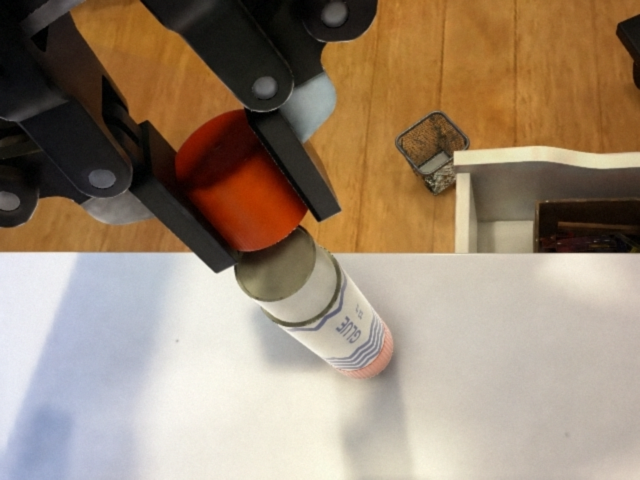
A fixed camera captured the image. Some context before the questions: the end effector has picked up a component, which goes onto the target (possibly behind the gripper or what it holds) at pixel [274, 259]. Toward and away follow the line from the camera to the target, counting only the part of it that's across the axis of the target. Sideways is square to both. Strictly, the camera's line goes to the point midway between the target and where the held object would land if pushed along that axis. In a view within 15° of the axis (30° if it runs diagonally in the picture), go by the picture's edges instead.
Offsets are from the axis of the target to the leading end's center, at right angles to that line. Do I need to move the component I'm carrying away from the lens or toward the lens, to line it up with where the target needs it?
I need to move it toward the lens.
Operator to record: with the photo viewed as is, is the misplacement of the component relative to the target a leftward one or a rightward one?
Rightward
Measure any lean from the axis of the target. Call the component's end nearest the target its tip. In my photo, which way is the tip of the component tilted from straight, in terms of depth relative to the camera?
Toward the camera
